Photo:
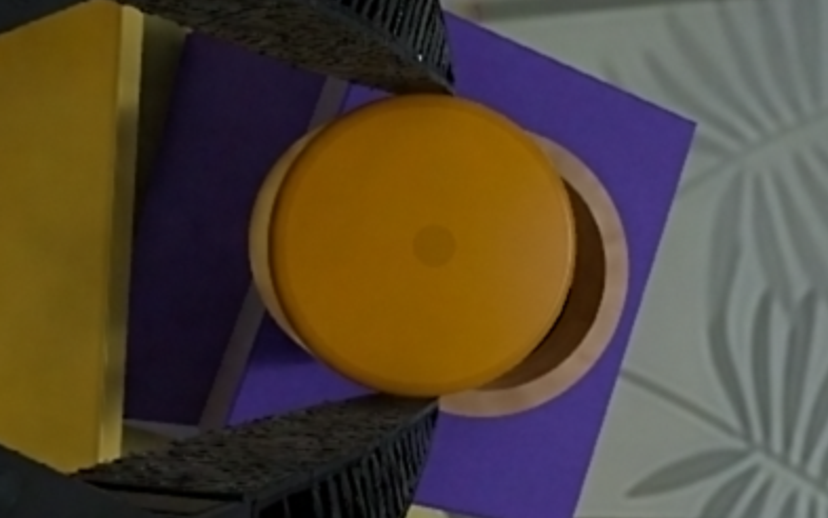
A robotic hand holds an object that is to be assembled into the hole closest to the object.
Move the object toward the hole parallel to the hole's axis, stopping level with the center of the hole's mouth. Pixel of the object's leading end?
(371, 240)
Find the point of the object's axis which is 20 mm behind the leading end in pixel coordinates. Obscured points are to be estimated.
(412, 244)
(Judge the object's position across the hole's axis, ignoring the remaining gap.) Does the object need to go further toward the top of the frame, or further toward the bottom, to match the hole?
Further toward the bottom
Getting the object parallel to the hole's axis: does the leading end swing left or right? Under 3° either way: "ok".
ok
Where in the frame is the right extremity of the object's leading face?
(517, 240)
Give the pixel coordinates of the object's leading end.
(390, 242)
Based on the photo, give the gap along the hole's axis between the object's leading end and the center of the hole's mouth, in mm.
19.5 mm
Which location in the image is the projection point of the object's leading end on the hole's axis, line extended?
(521, 275)
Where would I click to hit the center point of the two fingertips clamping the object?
(433, 245)
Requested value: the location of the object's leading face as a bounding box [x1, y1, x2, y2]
[248, 111, 516, 371]
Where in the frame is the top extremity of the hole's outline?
(493, 151)
